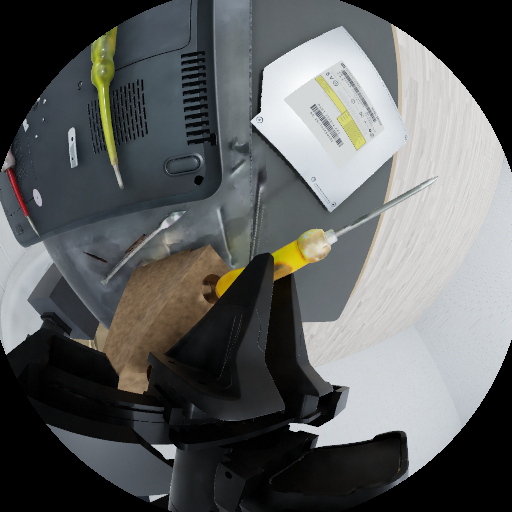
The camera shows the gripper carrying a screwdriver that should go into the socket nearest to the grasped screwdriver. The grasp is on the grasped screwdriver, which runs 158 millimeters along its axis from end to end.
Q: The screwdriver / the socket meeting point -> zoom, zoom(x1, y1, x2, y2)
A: zoom(190, 210, 320, 340)
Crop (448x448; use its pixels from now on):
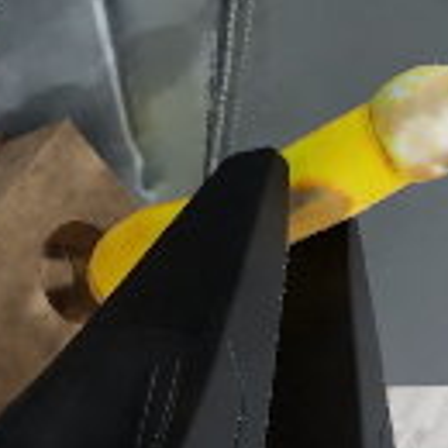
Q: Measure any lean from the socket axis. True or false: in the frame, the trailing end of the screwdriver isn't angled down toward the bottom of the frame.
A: True
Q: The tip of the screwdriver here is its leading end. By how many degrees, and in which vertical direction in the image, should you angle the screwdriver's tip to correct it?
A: 16° up
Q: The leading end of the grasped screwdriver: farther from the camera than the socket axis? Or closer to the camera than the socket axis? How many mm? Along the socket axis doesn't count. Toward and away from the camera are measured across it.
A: farther, 1 mm
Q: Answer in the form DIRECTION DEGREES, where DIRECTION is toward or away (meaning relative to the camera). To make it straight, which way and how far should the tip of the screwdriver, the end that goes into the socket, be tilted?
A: away 6
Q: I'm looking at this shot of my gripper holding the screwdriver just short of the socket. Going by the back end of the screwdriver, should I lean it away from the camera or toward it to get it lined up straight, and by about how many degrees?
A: Toward the camera, 6°
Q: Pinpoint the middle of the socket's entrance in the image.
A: [84, 272]
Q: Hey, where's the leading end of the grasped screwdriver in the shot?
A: [108, 285]
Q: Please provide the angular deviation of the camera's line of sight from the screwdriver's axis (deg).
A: 47°
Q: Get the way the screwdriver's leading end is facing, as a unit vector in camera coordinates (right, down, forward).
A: [-0.77, 0.44, 0.47]
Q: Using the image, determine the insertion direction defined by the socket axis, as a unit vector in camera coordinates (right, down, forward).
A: [-0.76, 0.19, 0.62]
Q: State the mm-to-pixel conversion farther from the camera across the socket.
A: 3.6
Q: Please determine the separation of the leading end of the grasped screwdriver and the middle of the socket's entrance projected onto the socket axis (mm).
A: 7 mm
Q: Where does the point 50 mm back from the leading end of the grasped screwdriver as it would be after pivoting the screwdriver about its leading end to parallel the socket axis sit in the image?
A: [312, 267]
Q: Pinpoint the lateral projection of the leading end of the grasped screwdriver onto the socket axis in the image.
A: [104, 270]
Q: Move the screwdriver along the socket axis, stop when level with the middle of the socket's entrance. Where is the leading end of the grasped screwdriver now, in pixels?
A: [88, 286]
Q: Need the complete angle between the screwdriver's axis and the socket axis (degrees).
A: 17°
